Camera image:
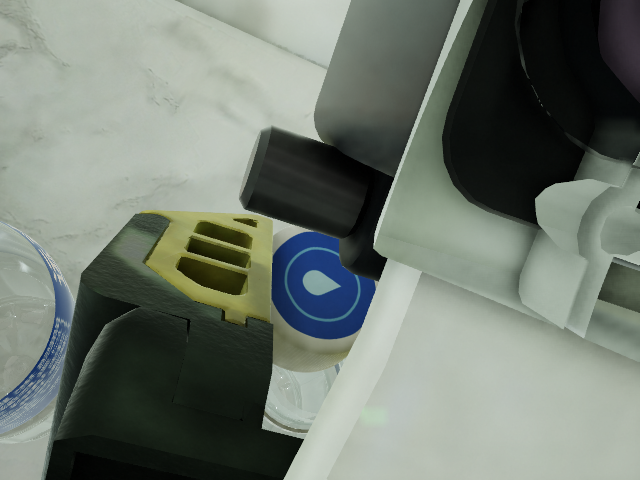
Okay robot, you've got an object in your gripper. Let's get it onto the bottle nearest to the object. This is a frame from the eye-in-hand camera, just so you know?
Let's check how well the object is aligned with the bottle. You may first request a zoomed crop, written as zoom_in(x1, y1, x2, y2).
zoom_in(70, 120, 430, 480)
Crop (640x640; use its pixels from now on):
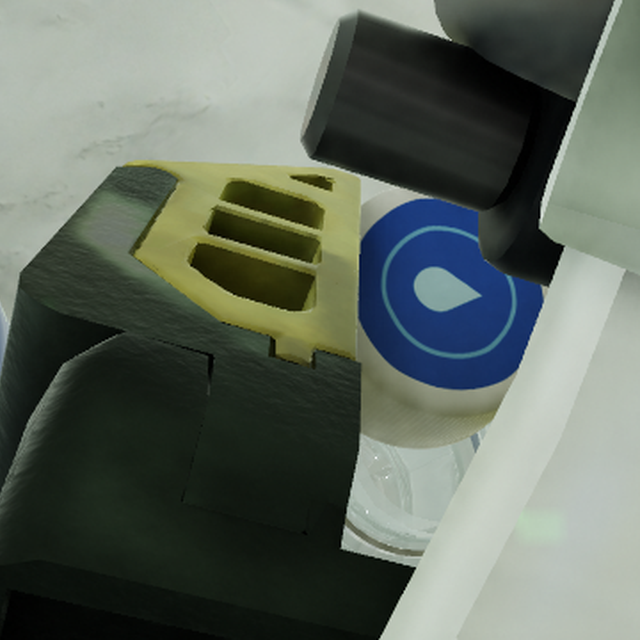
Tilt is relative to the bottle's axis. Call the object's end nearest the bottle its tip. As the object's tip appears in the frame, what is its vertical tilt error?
Tip tilted down
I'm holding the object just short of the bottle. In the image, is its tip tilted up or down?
Down
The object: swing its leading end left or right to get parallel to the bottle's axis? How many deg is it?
right, 5.1°
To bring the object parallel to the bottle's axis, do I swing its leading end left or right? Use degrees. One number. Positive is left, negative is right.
-5.1
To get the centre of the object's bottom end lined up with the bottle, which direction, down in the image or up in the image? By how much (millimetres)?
down, 12.2 mm
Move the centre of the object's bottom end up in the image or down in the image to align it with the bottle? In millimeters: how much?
down, 12.2 mm
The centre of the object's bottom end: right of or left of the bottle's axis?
left
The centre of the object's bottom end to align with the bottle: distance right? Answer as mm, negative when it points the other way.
5.5
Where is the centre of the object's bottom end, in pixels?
(410, 332)
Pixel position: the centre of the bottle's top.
(444, 432)
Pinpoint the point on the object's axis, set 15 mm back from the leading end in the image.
(449, 291)
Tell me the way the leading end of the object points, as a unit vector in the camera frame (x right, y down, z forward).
[-0.34, 0.42, 0.84]
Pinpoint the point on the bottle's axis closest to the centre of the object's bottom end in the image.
(451, 428)
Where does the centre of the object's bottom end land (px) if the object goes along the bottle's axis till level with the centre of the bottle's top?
(404, 338)
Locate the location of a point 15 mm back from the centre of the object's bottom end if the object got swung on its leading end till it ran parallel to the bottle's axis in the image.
(438, 305)
